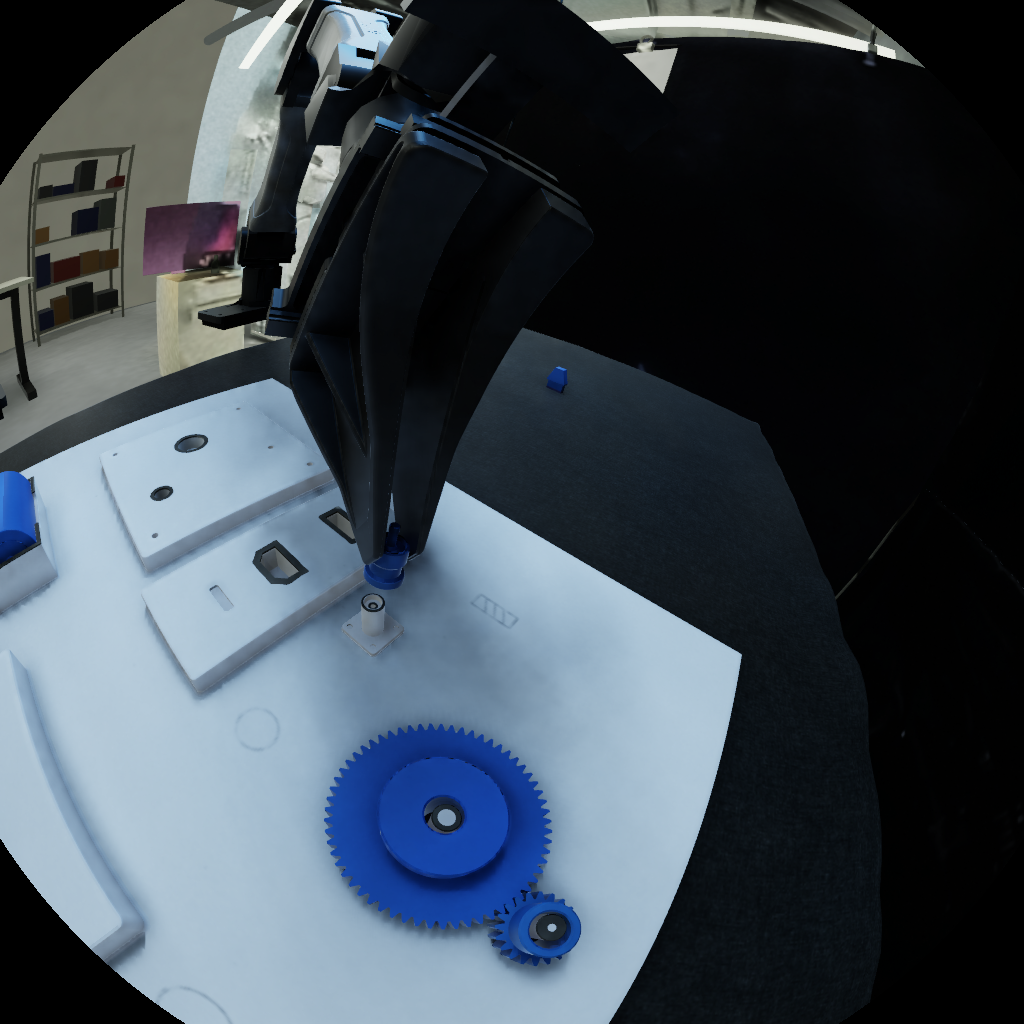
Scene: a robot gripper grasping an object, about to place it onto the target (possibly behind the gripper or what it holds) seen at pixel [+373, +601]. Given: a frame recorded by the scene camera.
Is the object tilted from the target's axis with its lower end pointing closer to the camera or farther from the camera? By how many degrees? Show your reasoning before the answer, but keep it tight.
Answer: If it were straight, the object would be seen about 43° from end-on
It's seen about 51° from end-on
Its back end leans 51 - 43 = 8° farther from the camera, so its lower end points closer to the camera
=> 8° closer
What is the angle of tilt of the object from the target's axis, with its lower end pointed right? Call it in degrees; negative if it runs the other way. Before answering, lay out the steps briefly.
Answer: Lower end at (383, 576)
20 mm back along its center line: (393, 530)
If it were straight, that would be at (386, 534)
The difference has a component of 7.8 px right
At about 3.04 px/mm, that's 7.8 / 3.04 = 2.6 mm
Its back end leans asin(2.6 / 20) = 7° that way, so its lower end points left
=> -7
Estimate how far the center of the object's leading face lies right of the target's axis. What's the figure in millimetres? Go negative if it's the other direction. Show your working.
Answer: Lower end at (383, 576), target at (373, 601)
Gap along the axis ≈ 3.8 mm
Pushed straight on, it lands at (383, 584)
Its miss has a component of 9.3 px right
Scale that way ≈ 2.8 px/mm
Offset = 9.3 / 2.8 = 3.3 mm
=> 3.3
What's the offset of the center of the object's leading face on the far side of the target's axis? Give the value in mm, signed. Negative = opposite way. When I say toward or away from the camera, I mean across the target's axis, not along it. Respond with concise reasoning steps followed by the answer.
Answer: Lower end at (383, 576), target at (373, 601)
Gap along the axis ≈ 3.8 mm
Pushed straight on, it lands at (383, 584)
Its miss has a component of 18.3 px farther from the camera
Scale that way ≈ 2.13 px/mm
Offset = 18.3 / 2.13 = 8.6 mm
=> 8.6
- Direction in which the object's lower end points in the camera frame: [-0.34, 0.84, 0.43]
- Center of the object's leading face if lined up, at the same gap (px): (373, 594)
